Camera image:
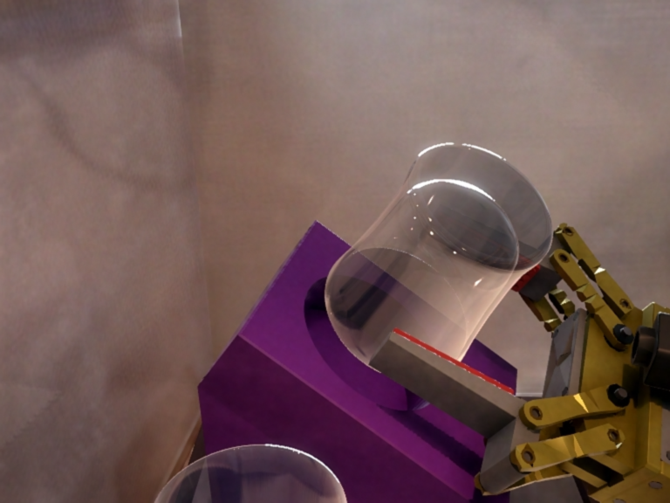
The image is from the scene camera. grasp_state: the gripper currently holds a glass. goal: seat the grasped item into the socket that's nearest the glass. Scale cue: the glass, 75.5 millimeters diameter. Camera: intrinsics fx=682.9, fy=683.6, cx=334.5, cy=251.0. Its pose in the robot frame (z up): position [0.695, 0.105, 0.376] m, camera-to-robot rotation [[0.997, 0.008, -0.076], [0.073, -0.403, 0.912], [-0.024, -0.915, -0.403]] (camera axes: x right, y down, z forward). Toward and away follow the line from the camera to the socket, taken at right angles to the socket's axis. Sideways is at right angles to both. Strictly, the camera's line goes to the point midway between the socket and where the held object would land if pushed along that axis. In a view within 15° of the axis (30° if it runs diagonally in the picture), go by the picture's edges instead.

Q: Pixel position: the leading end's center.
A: (398, 309)

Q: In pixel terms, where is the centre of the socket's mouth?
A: (374, 338)

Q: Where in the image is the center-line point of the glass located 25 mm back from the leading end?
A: (420, 281)

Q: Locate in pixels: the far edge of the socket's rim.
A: (404, 307)

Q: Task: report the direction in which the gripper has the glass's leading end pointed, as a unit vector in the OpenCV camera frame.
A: [-0.33, 0.58, 0.75]

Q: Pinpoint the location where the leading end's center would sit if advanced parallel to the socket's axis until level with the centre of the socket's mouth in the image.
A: (375, 333)

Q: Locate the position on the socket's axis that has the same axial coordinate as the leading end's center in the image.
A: (397, 314)

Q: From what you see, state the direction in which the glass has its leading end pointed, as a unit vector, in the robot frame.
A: [-0.38, 0.43, -0.82]

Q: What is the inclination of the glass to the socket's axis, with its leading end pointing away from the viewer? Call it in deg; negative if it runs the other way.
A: 18

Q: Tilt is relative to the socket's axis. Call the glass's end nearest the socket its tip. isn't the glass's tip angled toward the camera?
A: no

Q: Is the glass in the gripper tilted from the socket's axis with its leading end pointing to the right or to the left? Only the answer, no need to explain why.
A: Right

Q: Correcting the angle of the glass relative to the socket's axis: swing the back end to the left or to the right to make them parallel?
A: Right

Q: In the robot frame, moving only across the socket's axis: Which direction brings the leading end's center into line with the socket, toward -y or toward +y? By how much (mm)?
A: -y, 4 mm

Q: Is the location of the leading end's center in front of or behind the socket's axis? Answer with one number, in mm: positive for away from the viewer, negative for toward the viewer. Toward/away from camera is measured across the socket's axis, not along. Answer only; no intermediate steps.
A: 4

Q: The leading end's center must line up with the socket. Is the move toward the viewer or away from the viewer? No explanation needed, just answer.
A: Toward
